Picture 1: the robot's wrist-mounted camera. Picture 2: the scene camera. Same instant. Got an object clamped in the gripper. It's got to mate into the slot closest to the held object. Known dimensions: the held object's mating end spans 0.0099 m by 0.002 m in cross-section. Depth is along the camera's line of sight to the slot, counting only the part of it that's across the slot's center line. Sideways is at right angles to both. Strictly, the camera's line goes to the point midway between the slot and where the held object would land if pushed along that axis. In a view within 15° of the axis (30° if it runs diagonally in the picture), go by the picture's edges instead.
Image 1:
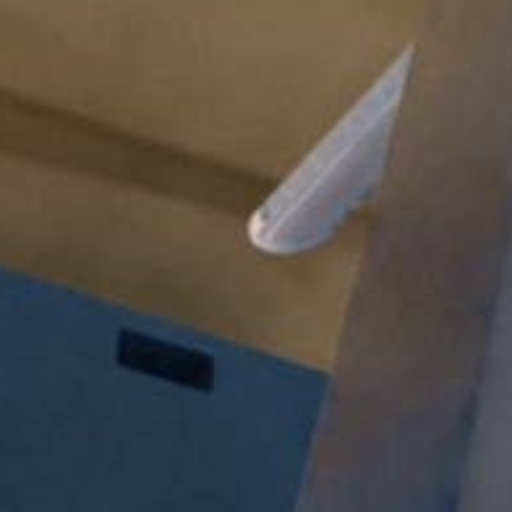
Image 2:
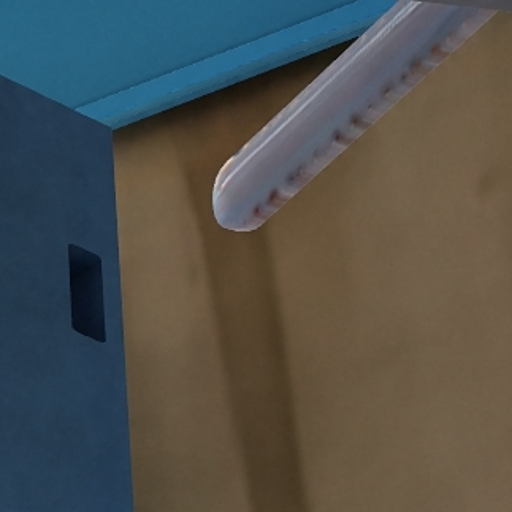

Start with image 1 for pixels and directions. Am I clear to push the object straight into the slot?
No. Swing the object's tail end 5.9° away from the viewer, pivoting on its leading end. Twist it 8.3° clockwise, as seen from its tail end. Move the object 2 mm toward the viewer. Then guide it straight in.
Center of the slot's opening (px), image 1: (166, 360)
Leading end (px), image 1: (270, 246)
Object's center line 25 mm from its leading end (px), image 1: (382, 129)
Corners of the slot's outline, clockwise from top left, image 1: (119, 326), (214, 356), (212, 394), (115, 364)
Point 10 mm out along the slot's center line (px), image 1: (208, 315)
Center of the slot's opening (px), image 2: (86, 292)
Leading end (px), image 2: (218, 213)
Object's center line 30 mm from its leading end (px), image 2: (372, 72)
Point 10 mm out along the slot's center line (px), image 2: (139, 255)
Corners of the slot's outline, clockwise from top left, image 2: (67, 241), (101, 256), (106, 344), (72, 329)
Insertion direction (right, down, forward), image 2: [-0.62, 0.45, 0.64]
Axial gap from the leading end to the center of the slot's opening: 23 mm
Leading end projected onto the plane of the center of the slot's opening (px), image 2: (95, 300)
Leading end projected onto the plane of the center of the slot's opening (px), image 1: (171, 352)

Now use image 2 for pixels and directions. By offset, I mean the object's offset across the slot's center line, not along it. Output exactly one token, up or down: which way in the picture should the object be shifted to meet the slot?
up

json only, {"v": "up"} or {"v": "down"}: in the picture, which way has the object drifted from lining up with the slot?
{"v": "down"}
